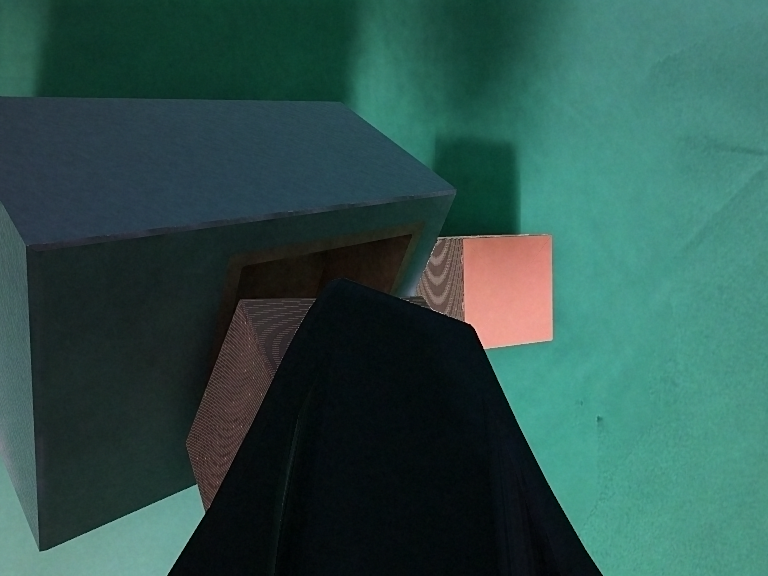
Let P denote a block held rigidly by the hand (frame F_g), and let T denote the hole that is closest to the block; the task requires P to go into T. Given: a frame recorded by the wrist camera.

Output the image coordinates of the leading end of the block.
[304, 368]
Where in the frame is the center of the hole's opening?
[312, 330]
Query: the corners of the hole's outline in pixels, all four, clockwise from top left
[242, 266], [413, 233], [358, 373], [208, 430]
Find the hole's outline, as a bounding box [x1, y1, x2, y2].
[208, 233, 413, 430]
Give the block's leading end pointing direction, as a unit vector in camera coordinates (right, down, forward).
[-0.43, -0.69, 0.58]
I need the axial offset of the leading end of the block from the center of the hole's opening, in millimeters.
6.9 mm
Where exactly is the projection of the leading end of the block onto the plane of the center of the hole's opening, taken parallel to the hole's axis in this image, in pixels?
[280, 339]
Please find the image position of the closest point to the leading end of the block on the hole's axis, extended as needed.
[336, 358]
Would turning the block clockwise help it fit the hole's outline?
No.
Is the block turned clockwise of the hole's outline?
Yes.
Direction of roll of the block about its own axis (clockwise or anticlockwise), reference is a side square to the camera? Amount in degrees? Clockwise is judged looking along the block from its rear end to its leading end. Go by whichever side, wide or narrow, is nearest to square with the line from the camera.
clockwise, 34 degrees
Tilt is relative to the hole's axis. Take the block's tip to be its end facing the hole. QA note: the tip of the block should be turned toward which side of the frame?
Left
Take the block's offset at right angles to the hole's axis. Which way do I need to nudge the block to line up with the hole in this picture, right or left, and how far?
Right, 4.8 mm
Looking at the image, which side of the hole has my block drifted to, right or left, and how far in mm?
Left, 4.8 mm
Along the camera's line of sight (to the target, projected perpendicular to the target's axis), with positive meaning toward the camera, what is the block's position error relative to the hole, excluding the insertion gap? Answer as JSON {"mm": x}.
{"mm": 4.1}
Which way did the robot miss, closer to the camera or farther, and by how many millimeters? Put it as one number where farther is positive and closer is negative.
-4.1 mm
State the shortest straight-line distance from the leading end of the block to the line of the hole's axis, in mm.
6.3 mm
